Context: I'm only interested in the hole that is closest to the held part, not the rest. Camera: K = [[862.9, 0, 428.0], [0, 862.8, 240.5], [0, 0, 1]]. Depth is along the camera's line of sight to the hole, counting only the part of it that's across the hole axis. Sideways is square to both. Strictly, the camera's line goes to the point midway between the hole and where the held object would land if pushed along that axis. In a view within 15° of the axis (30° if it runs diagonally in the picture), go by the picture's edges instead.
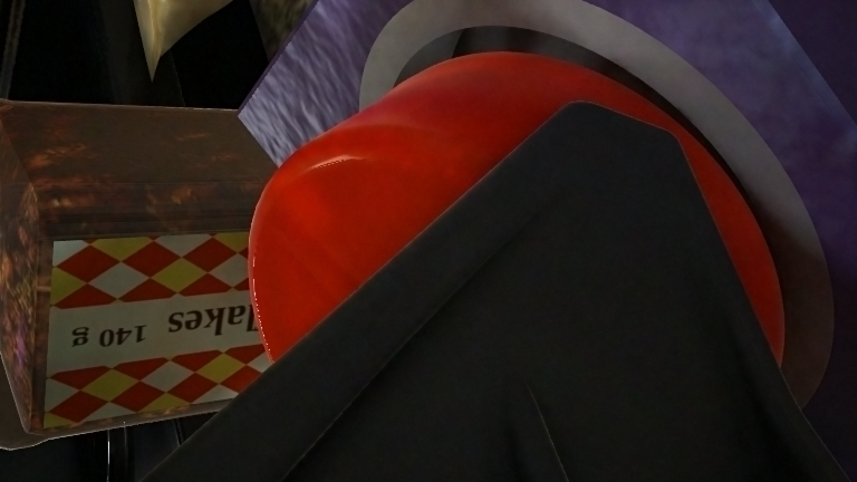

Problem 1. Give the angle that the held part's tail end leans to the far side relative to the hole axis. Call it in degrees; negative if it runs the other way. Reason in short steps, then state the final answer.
Leading end at (538, 282)
10 mm back along its center line: (495, 325)
If it were straight, that would be at (487, 333)
The difference has a component of 9.6 px to the near side
At about 4.33 px/mm, that's 9.6 / 4.33 = 2.2 mm
Its tail end leans asin(2.2 / 10) = 13° that way, so its leading end points to the far side
Answer: -13

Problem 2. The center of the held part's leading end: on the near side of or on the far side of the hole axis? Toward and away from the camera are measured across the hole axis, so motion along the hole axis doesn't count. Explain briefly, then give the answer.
Leading end at (538, 282), hole at (556, 240)
Gap along the axis ≈ 6.9 mm
Pushed straight in, it lands at (571, 249)
Its miss has a component of 4.4 px to the near side
Scale that way ≈ 4.81 px/mm
Offset = 4.4 / 4.81 = 0.9 mm
Answer: Near side

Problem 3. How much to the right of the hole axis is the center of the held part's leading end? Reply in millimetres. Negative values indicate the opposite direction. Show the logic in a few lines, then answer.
Leading end at (538, 282), hole at (556, 240)
Gap along the axis ≈ 6.9 mm
Pushed straight in, it lands at (571, 249)
Its miss has a component of 16.8 px right
Scale that way ≈ 8.06 px/mm
Offset = 16.8 / 8.06 = 2.1 mm
Answer: 2.1

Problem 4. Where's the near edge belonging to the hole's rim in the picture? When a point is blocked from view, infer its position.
(681, 111)

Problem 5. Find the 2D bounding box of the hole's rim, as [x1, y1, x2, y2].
[385, 25, 782, 416]

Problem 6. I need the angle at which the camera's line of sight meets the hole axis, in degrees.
53

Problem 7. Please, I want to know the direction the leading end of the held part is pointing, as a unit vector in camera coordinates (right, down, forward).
[0.57, -0.46, 0.68]

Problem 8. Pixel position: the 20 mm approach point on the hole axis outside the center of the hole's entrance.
(455, 340)
